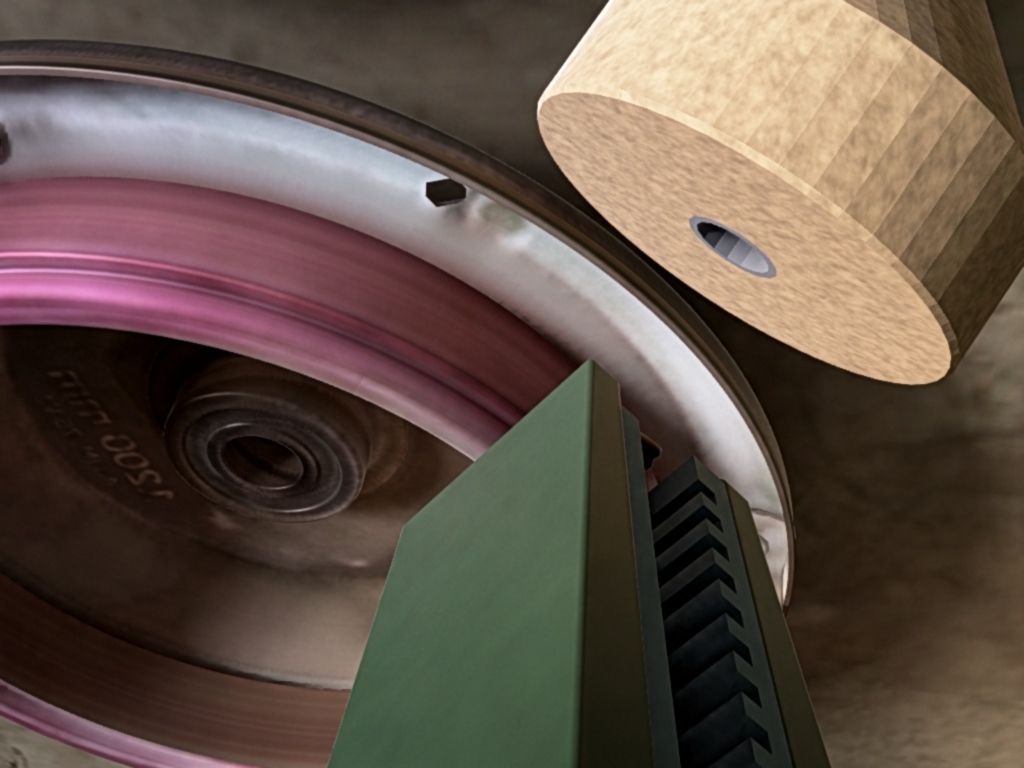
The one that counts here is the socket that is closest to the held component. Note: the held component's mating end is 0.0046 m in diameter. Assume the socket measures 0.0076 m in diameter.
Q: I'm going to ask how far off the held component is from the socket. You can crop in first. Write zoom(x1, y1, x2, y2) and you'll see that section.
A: zoom(540, 190, 880, 530)
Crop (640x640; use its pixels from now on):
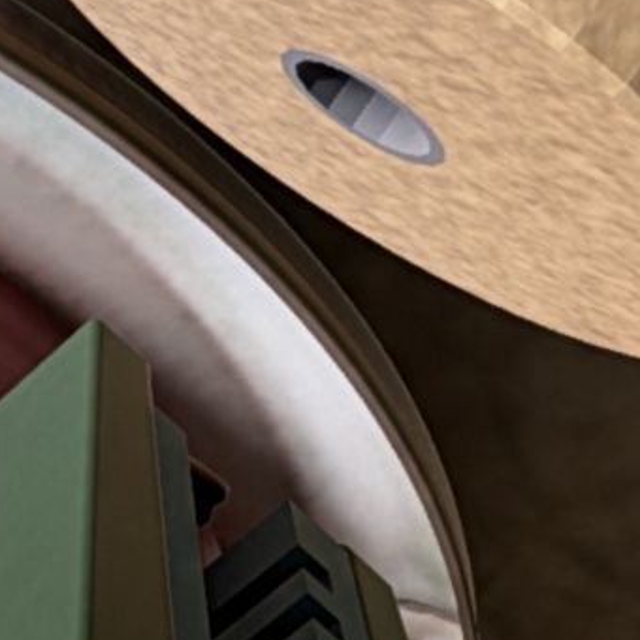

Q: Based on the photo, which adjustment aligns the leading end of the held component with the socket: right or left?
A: left

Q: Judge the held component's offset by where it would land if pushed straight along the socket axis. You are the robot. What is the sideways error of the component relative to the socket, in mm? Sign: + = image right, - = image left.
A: +2.9 mm

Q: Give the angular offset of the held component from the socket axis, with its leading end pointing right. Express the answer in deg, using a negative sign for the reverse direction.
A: 2

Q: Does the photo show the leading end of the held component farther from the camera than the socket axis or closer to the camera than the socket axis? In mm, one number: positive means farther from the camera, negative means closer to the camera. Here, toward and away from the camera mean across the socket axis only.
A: -2.5

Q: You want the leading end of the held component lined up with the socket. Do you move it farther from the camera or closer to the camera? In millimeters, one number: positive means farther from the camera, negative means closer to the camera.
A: 2.5

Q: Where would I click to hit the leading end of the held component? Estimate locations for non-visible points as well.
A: [192, 460]

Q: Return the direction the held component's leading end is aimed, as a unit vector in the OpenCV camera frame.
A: [0.59, -0.81, 0.03]

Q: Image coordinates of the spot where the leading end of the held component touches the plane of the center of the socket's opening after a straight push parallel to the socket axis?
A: [420, 129]

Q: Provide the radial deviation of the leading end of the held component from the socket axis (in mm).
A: 3.8 mm
